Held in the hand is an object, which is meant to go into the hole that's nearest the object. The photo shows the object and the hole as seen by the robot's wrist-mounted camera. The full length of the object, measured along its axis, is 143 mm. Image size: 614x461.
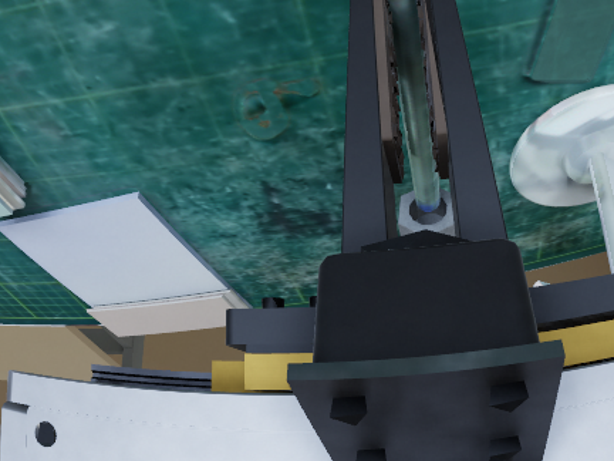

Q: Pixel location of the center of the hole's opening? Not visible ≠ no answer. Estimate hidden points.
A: [428, 209]
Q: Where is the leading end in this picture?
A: [428, 202]
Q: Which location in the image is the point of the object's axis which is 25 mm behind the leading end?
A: [424, 174]
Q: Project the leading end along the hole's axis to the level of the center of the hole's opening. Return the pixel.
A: [428, 203]
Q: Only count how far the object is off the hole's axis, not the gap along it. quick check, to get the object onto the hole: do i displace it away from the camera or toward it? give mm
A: toward the camera, 2.5 mm
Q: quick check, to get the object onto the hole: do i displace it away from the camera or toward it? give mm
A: toward the camera, 2.5 mm
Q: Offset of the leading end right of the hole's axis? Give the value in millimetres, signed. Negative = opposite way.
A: +0.4
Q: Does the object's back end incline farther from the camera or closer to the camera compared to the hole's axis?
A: closer
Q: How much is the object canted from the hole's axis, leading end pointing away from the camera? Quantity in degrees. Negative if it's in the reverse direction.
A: +11
